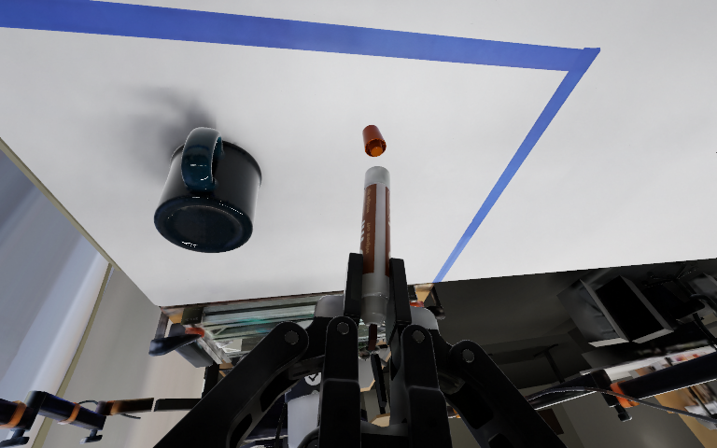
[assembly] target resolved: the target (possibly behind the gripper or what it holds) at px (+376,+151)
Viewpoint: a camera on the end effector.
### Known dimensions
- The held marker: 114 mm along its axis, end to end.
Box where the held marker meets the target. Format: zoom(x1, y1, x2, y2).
zoom(320, 110, 440, 230)
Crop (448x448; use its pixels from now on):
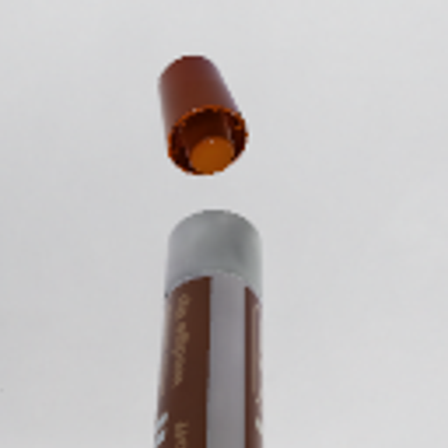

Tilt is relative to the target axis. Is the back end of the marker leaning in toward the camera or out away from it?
toward

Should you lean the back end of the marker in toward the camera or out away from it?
away

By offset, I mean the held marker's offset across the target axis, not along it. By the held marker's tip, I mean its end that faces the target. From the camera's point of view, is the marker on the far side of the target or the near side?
The near side

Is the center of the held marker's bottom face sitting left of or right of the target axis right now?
Left

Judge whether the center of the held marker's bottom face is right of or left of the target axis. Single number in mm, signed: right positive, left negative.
-4.8

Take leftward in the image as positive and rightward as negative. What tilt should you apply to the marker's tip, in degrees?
12°
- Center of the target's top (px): (212, 156)
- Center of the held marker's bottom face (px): (214, 246)
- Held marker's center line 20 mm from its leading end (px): (212, 323)
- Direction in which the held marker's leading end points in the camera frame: [0.06, -0.77, 0.64]
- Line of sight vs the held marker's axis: 41°
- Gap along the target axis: 41.1 mm
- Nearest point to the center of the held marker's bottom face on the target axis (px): (254, 286)
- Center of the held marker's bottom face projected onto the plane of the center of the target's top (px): (175, 116)
